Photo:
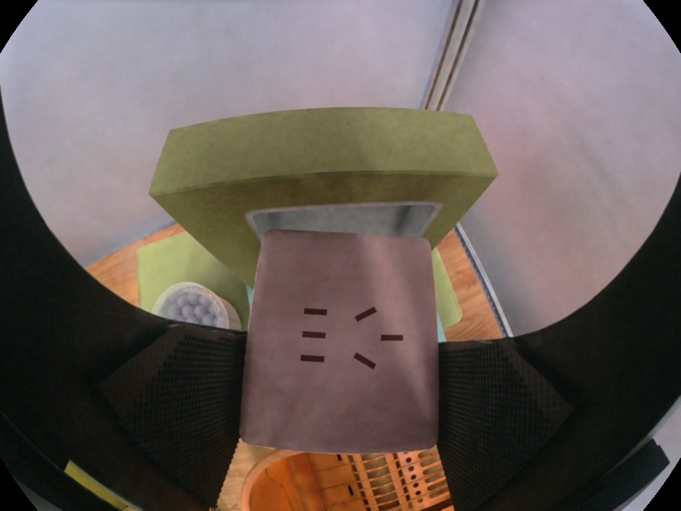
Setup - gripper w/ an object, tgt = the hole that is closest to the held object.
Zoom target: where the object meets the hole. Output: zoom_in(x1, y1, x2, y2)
zoom_in(220, 120, 600, 500)
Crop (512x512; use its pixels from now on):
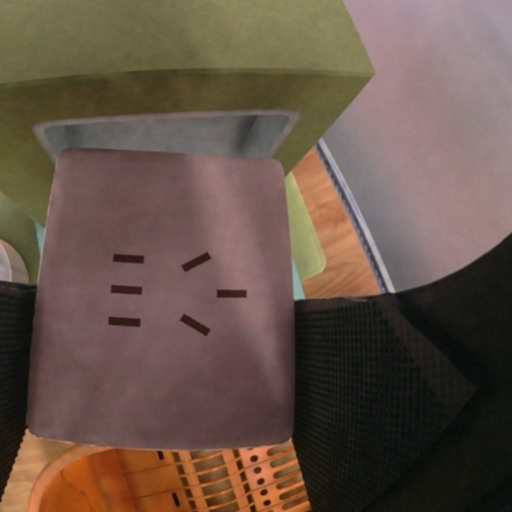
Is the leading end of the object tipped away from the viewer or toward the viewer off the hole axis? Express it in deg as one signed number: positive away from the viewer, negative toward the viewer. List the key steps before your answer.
If it were straight, the object would be seen about 72° from end-on
It's seen about 66° from end-on
Its rear end leans 72 - 66 = 6° toward the viewer, so its leading end points away from the viewer
=> 6
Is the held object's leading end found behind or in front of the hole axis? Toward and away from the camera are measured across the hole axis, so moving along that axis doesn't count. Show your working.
Leading end at [167, 193], hole at [165, 166]
Gap along the axis ≈ 7.7 mm
Pushed straight in, it lands at [165, 170]
Its miss has a component of 4.2 px away from the viewer
Scale that way ≈ 1.15 px/mm
Offset = 4.2 / 1.15 = 3.7 mm
=> Behind
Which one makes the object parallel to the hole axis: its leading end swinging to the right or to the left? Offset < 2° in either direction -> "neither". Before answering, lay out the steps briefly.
Leading end at [167, 193]
50 mm back along its center line: [160, 353]
If it were straight, that would be at [180, 351]
The difference has a component of 19.2 px to the left
At about 3.44 px/mm, that's 19.2 / 3.44 = 5.6 mm
Its rear end leans asin(5.6 / 50) = 6° that way, so its leading end points to the right
=> Left
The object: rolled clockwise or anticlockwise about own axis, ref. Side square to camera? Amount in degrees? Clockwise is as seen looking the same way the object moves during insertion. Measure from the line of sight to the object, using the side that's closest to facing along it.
2° clockwise
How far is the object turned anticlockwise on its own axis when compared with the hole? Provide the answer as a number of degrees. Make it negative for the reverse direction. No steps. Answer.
-1
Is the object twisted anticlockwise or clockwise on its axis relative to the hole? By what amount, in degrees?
1° clockwise
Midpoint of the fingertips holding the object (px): [163, 294]
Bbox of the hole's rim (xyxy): [40, 114, 293, 201]
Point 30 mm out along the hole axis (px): [173, 260]
